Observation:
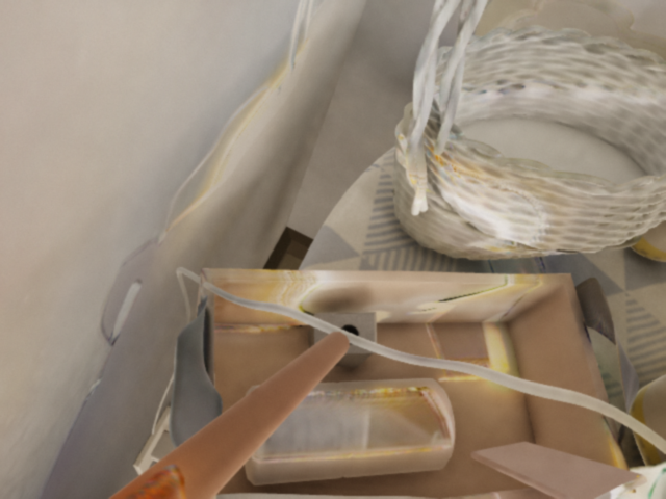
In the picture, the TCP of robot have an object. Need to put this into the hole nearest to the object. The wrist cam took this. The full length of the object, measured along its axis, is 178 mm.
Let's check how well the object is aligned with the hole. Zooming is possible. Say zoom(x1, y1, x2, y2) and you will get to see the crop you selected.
zoom(300, 270, 410, 380)
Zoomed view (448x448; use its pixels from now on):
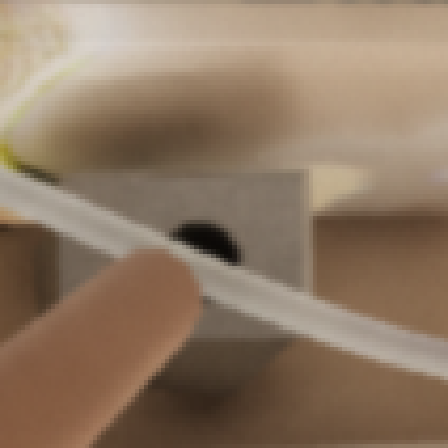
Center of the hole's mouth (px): x=198, y=262
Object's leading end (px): x=150, y=299
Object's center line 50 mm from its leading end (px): x=22, y=415
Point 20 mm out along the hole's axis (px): x=182, y=274
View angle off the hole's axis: 7°
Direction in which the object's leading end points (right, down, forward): [0.18, 0.00, 0.98]
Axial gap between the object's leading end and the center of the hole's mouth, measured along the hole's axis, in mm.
Hard to tell when looking along the axis: roughly 80 to 111 mm. A look from the side would settle it.
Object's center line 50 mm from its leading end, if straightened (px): x=65, y=361
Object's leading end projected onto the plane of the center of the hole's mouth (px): x=233, y=240
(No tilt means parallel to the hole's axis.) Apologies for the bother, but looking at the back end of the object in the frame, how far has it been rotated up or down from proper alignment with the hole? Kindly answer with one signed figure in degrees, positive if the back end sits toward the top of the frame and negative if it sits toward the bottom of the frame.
-4°
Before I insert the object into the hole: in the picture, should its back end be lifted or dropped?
Lifted
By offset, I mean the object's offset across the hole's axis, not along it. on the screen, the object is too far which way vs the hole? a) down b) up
b
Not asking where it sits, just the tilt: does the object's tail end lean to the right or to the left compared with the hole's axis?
Left
